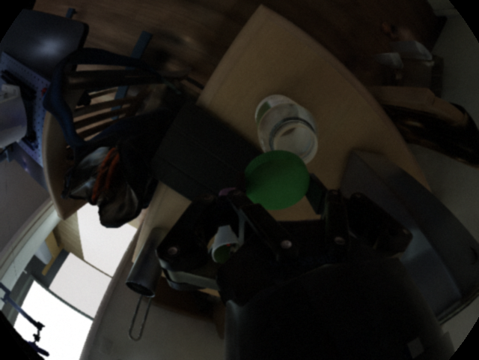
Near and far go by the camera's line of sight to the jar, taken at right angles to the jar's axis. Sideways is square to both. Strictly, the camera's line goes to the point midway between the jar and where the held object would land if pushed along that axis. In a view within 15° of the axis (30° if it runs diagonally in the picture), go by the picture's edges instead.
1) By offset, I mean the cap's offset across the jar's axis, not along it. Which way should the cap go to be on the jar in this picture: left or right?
right

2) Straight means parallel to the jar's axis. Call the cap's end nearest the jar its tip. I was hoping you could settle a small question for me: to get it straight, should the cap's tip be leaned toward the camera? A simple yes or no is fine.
No

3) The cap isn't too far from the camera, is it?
Yes, it is.

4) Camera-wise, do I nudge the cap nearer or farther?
nearer
